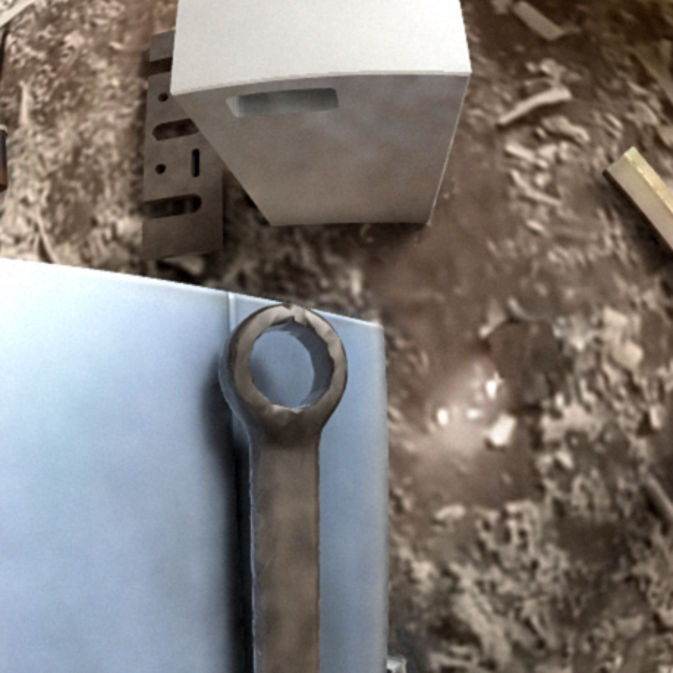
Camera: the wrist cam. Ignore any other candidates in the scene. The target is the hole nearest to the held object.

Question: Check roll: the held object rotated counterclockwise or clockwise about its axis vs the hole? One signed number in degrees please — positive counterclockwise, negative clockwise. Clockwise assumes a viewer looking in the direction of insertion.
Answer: -32
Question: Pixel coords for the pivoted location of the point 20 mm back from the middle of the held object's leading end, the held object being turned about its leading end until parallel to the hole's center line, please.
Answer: (285, 462)
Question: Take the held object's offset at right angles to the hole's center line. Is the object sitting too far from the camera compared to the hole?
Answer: No
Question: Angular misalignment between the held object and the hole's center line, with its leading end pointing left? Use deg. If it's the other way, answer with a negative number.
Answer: -1
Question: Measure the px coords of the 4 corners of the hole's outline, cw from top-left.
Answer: (223, 97), (335, 86), (339, 110), (236, 118)
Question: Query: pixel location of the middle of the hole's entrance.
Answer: (282, 102)
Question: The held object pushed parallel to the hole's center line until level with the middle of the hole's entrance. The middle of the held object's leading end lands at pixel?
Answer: (282, 75)
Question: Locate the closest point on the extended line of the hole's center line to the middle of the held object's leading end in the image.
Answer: (284, 315)
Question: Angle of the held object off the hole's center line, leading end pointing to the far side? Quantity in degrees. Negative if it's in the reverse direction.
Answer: 7
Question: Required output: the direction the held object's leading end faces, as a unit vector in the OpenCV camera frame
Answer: [0.01, -1.00, -0.01]
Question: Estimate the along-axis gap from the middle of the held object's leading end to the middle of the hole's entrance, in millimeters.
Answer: 35 mm
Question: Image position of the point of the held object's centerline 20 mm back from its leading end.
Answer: (283, 463)
